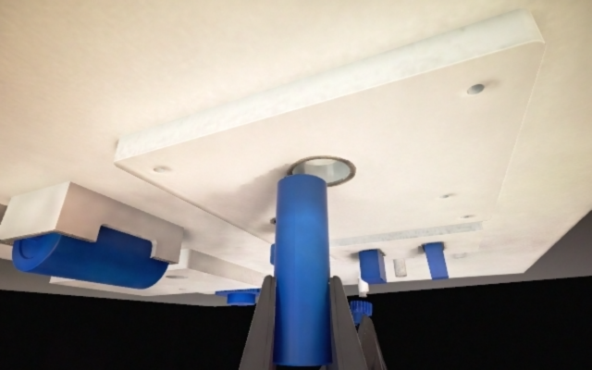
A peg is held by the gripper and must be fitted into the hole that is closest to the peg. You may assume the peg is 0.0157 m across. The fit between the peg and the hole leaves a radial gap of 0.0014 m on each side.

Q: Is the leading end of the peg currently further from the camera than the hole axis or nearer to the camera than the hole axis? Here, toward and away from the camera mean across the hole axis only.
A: Nearer
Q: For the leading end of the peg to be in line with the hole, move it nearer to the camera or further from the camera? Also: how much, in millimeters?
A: Further, 1.9 mm
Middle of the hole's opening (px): (321, 173)
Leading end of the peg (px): (301, 184)
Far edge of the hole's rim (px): (320, 185)
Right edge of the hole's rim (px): (350, 172)
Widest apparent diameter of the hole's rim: 57 px
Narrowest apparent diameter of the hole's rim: 26 px
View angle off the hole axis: 63°
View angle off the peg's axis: 65°
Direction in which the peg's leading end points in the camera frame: [0.01, -0.91, 0.42]
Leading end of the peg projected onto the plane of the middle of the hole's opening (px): (301, 170)
